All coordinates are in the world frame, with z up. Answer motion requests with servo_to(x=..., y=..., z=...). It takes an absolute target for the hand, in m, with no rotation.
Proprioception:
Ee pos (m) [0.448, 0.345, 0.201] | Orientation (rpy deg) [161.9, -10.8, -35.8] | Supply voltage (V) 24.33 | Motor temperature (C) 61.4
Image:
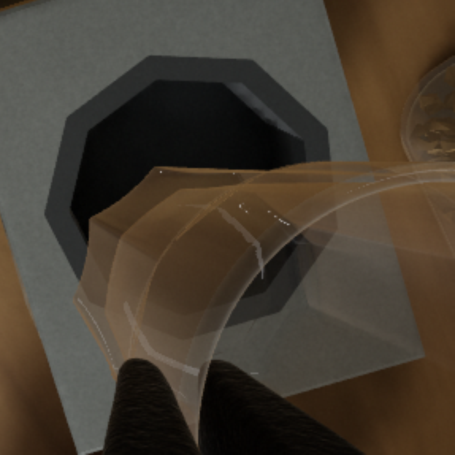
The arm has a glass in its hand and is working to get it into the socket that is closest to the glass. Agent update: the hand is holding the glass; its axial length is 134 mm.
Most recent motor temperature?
61.4 C

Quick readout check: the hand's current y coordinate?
0.345

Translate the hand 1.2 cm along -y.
servo_to(x=0.448, y=0.333, z=0.201)
